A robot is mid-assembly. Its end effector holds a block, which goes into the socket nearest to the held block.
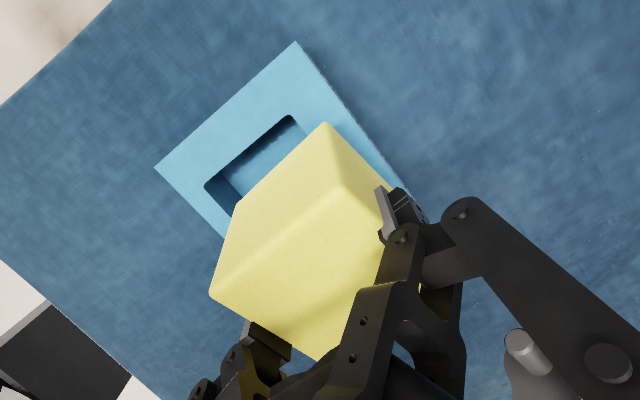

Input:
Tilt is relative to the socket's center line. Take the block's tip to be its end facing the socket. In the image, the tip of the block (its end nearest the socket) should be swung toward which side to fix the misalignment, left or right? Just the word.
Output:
right

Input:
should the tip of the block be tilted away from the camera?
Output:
yes

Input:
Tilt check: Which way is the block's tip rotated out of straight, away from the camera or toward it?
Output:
The tip is rotated 9° toward the camera.

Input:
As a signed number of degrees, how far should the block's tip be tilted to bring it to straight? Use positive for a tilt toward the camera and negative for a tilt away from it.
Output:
-9°

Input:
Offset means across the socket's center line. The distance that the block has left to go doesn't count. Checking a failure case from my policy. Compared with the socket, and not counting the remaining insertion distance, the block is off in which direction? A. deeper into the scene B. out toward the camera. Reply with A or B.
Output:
B

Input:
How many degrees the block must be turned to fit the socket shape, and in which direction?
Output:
5° clockwise

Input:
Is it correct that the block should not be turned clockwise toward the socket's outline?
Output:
No

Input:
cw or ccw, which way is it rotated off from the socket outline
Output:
ccw

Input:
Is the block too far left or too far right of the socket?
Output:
right

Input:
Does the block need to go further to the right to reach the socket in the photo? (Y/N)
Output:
N
